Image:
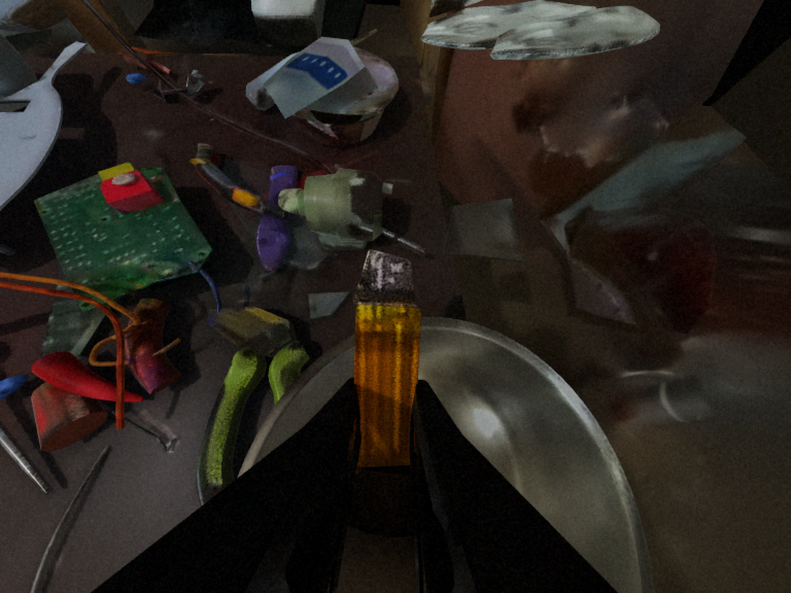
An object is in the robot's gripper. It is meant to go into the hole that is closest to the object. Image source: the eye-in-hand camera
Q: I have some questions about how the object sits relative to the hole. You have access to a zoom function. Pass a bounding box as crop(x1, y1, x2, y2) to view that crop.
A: crop(160, 230, 490, 560)
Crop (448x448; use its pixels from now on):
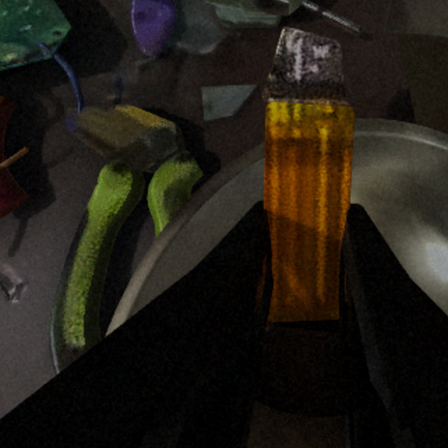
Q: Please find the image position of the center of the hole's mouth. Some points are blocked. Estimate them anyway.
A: (313, 313)
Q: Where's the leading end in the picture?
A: (300, 308)
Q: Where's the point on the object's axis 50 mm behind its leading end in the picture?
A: (312, 147)
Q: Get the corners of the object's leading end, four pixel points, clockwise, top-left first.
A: (265, 294), (335, 296), (339, 324), (261, 323)
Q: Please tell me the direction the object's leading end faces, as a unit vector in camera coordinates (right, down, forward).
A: [-0.08, 0.99, 0.11]
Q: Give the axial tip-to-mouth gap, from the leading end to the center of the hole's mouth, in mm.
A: 4.7 mm
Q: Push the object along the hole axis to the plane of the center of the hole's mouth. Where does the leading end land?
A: (299, 323)
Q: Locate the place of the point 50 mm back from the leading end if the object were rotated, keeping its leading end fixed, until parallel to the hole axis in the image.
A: (312, 144)
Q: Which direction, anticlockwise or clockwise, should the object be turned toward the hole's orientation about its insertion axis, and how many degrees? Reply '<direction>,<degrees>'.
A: clockwise,7
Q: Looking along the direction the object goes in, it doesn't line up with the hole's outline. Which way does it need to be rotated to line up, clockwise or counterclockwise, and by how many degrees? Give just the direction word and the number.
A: clockwise 7
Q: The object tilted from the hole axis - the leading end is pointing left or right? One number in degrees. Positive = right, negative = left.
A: 0
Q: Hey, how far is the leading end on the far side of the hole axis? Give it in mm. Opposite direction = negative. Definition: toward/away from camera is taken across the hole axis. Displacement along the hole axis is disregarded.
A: -4.5
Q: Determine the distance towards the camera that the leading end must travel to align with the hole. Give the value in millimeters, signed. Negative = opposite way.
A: -4.5
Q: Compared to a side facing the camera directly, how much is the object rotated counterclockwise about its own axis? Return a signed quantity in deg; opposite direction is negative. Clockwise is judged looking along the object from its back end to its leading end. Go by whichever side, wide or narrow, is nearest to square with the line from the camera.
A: 4
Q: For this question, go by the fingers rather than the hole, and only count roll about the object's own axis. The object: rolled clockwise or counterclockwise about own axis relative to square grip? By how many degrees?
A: Counterclockwise, 4 degrees
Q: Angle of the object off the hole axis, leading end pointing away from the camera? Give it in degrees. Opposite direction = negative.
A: 3
